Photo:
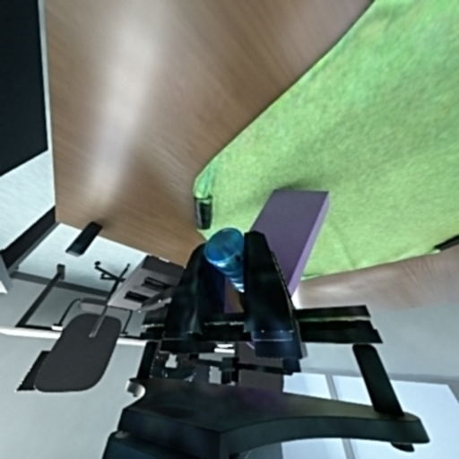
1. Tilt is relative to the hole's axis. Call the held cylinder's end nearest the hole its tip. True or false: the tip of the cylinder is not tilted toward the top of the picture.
True
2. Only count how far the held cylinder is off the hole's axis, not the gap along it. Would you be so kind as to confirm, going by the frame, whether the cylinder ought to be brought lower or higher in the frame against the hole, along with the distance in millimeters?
Lower, 6 mm
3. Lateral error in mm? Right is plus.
2 mm
